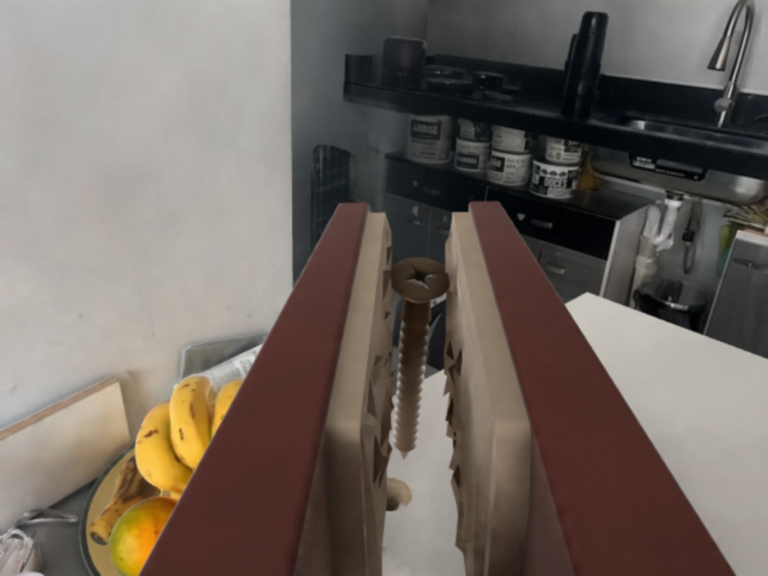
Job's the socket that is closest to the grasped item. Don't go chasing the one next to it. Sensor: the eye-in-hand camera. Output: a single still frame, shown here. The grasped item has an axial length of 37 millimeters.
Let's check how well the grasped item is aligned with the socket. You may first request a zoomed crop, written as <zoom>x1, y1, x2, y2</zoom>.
<zoom>220, 166, 630, 576</zoom>
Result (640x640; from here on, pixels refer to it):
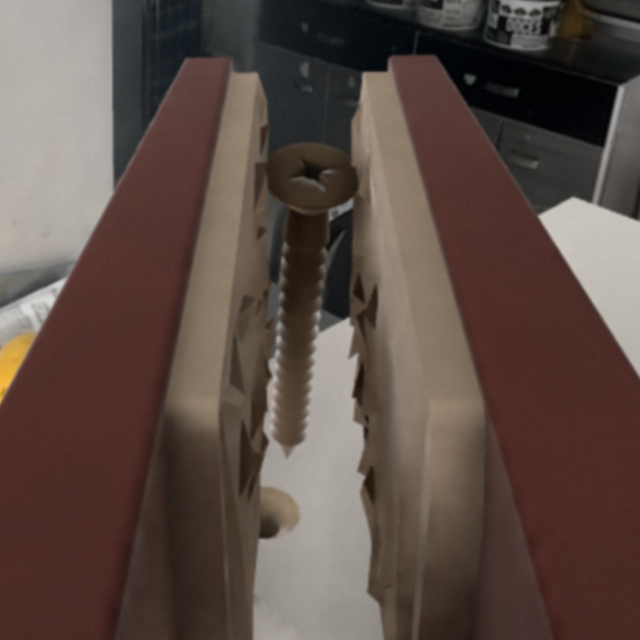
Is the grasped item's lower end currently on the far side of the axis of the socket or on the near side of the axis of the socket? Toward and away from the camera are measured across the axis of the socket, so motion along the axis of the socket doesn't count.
Near side
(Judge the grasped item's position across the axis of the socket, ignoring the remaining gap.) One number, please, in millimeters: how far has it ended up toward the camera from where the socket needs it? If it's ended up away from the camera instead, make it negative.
+3.4 mm
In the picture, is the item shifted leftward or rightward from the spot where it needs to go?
It's shifted rightward.
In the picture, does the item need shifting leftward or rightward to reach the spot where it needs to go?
It needs shifting leftward.
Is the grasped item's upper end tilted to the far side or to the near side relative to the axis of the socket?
Near side
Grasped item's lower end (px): [286, 459]
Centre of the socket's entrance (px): [264, 511]
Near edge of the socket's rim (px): [261, 534]
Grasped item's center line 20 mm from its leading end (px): [298, 323]
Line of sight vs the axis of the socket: 46°
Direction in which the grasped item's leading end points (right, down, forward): [-0.03, 0.76, 0.65]
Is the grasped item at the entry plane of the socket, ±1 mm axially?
No
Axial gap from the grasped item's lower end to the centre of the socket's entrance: 10.3 mm
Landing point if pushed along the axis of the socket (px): [279, 537]
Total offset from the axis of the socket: 3.9 mm
